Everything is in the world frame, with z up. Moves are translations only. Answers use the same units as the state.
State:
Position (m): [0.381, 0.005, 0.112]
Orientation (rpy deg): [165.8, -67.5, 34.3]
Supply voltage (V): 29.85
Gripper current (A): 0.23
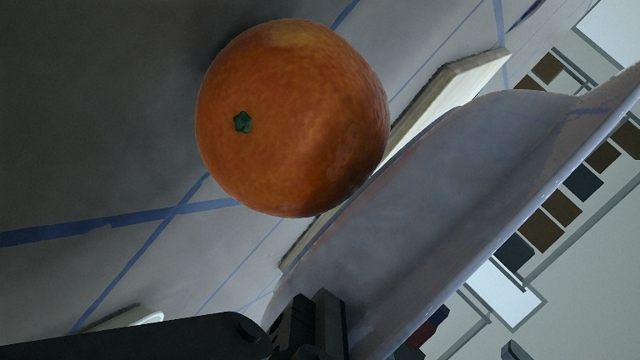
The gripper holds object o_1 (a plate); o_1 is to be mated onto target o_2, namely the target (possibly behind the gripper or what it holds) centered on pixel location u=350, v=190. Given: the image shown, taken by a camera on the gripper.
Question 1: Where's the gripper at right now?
[0.381, 0.005, 0.112]
